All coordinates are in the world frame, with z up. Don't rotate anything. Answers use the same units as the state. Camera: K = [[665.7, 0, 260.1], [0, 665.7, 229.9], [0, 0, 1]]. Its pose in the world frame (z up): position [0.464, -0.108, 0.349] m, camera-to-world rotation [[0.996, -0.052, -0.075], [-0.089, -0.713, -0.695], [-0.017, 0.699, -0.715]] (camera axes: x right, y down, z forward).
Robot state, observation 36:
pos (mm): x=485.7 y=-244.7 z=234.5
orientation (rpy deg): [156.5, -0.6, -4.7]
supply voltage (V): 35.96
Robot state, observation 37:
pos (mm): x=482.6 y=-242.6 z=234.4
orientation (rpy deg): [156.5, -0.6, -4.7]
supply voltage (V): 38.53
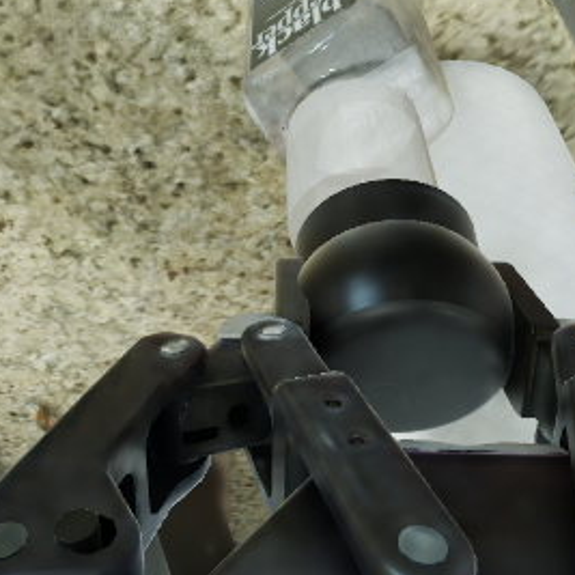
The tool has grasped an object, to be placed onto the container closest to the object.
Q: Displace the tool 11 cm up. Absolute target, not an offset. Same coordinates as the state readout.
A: x=482.6 y=-242.6 z=344.4
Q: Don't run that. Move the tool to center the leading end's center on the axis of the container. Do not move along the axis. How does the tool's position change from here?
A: x=-4.5 y=3.9 z=0.0
